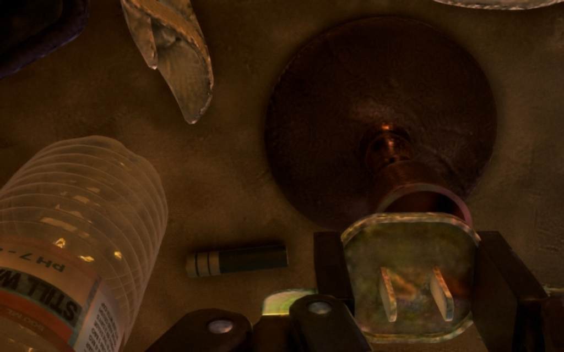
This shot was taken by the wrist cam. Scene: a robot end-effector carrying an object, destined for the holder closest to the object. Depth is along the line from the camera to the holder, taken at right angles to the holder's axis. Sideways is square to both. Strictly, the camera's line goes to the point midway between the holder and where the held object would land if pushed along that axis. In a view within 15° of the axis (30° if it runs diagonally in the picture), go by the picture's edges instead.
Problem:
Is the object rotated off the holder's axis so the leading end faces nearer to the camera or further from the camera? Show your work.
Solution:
If it were straight, the object would be seen about 32° from end-on
It's seen about 27° from end-on
Its back end leans 32 - 27 = 5° nearer to the camera, so its leading end points further from the camera
Answer: Further
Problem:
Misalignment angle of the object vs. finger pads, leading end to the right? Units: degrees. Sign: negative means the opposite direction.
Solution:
0
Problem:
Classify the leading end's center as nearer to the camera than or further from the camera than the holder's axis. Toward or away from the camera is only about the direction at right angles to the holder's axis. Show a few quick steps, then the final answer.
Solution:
Leading end at [406, 275], holder at [421, 232]
Gap along the axis ≈ 28.0 mm
Pushed straight on, it lands at [389, 226]
Its miss has a component of 16.3 px nearer to the camera
Scale that way ≈ 3.08 px/mm
Offset = 16.3 / 3.08 = 5.3 mm
Answer: Nearer
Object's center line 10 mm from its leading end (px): [414, 294]
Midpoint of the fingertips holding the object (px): [403, 266]
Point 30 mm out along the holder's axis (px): [444, 286]
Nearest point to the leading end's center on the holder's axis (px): [443, 282]
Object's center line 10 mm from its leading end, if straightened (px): [414, 297]
